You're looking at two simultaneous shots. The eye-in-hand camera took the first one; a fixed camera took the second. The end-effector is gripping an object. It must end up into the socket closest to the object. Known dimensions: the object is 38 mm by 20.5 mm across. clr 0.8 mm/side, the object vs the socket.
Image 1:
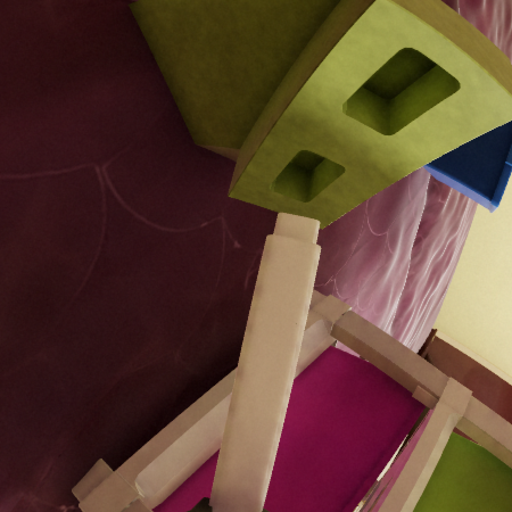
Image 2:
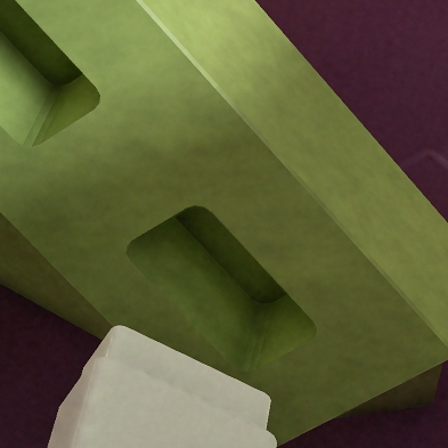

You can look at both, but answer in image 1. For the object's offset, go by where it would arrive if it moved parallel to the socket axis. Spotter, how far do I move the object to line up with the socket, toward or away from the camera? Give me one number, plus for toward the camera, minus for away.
-3.2 mm

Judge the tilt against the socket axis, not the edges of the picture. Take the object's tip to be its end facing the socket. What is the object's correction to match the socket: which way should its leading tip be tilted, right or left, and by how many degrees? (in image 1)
Left, 1.8 degrees

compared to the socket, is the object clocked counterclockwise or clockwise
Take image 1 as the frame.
counterclockwise

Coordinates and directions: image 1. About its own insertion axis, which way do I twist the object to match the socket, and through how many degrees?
Clockwise, through 21.3 degrees.

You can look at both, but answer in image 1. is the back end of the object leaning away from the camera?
yes

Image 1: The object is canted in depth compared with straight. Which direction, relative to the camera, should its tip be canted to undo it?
Away from the camera

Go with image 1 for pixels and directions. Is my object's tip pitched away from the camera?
No.
